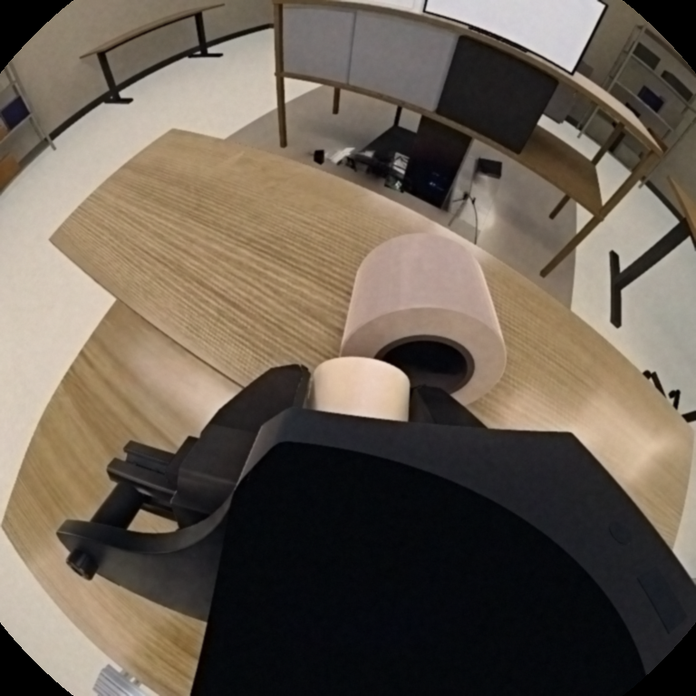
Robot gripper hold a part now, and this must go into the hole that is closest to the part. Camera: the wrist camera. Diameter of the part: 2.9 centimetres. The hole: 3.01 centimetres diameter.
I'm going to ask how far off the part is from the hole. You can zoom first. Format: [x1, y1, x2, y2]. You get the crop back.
[170, 160, 540, 530]
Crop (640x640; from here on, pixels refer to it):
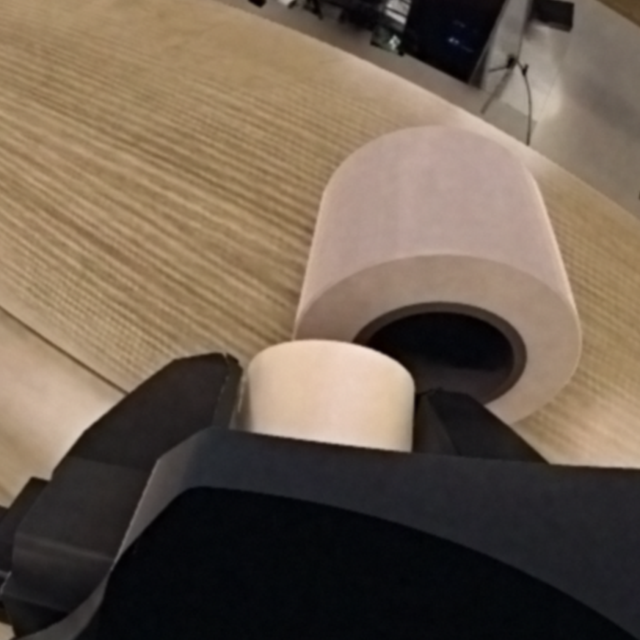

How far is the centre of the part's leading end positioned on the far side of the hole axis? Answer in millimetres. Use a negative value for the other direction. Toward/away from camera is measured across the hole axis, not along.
-7

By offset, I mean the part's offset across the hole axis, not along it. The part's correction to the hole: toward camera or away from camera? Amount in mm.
Away from camera, 7 mm.

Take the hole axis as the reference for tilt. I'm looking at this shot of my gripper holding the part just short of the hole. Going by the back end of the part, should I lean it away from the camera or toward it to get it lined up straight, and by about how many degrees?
Toward the camera, 9.2°

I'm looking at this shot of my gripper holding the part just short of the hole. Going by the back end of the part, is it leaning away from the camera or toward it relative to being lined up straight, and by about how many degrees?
Away from the camera, 9.2°
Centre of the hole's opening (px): (437, 365)
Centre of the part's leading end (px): (330, 381)
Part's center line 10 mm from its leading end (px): (324, 435)
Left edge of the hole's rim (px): (360, 361)
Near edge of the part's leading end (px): (324, 338)
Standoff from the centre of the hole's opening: 10 mm
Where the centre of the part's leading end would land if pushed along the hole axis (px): (337, 337)
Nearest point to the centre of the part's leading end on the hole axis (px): (437, 408)
